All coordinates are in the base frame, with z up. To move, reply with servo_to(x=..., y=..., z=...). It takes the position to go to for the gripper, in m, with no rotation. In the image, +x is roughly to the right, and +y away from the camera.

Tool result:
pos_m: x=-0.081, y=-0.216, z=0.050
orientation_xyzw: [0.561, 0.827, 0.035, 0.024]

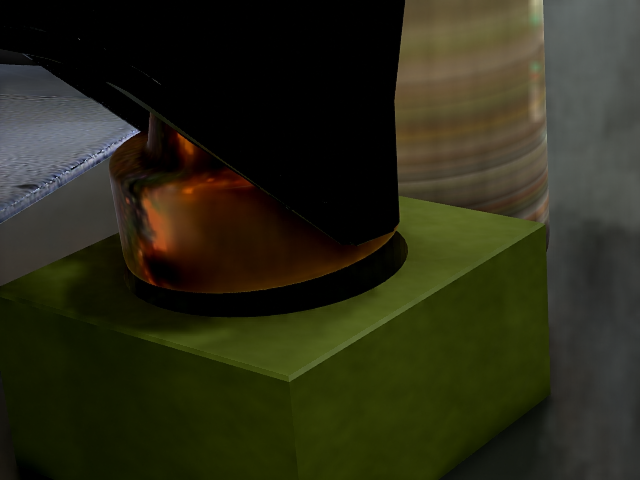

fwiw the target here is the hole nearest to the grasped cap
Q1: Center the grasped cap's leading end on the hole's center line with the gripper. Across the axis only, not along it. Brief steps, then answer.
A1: Now at x=-0.081, y=-0.216, z=0.050
Move by x=0.000, y=-0.001, z=0.000
x: -0.081 + 0.000 = -0.081
y: -0.216 - 0.001 = -0.217
z: 0.050 + 0.000 = 0.050
=> servo_to(x=-0.081, y=-0.217, z=0.050)
